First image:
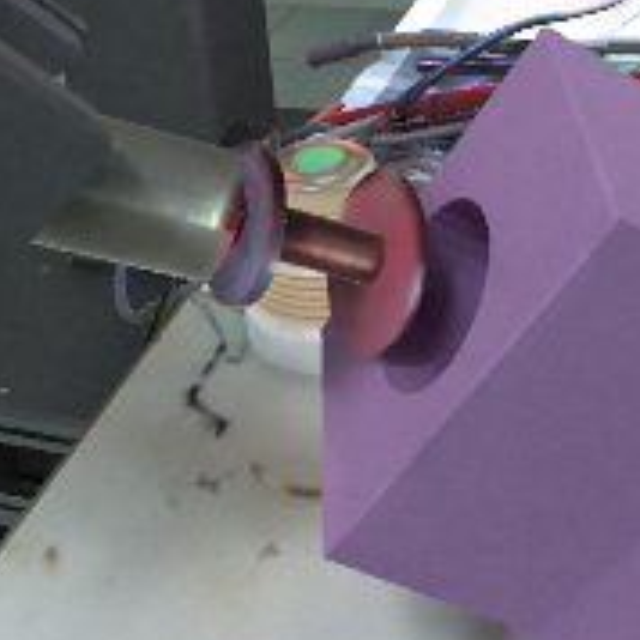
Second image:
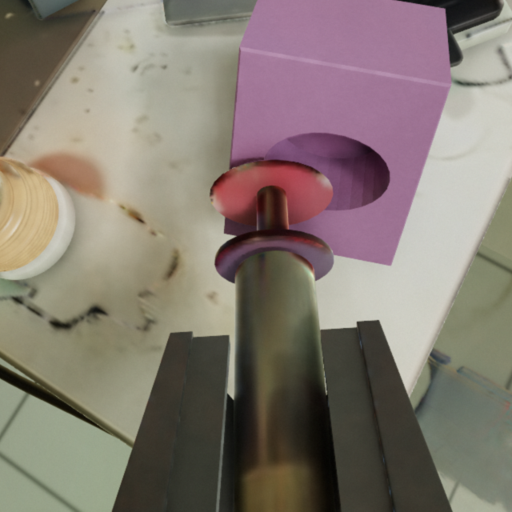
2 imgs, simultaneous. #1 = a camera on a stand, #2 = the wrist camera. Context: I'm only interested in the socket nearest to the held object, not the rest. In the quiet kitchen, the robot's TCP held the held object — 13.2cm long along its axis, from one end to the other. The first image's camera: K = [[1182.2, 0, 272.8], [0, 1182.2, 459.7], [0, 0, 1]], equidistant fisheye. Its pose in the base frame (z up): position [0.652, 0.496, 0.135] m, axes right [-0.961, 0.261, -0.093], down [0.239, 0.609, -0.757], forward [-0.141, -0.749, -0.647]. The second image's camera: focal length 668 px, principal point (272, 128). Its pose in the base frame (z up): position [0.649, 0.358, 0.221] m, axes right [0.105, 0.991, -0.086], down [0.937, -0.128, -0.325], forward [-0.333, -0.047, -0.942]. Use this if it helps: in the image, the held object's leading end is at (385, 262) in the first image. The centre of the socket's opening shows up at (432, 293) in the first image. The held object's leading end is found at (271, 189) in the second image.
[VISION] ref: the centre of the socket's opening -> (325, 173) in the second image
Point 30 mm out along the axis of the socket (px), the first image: (244, 207)
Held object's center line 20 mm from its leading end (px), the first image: (268, 230)
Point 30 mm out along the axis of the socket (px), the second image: (313, 256)
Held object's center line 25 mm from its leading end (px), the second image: (274, 263)
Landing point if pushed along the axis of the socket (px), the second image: (272, 182)
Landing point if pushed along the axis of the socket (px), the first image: (400, 269)
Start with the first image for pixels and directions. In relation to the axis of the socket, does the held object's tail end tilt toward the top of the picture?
No
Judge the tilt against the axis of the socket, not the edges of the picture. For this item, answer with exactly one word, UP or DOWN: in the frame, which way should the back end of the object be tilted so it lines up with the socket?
UP
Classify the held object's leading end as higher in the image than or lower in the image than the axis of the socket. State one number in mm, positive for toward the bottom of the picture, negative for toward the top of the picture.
-1.2
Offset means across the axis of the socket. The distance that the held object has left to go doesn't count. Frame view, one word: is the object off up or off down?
up
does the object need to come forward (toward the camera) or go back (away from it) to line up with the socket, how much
forward, 15.5 mm
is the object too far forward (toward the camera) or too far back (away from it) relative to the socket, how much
too far back, 15.5 mm
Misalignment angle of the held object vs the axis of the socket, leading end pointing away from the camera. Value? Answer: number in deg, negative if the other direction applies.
8
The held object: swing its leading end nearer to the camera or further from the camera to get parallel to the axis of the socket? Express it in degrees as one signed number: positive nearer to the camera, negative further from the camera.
8
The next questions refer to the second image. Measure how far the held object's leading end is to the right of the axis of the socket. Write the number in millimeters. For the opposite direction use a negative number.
-13.8
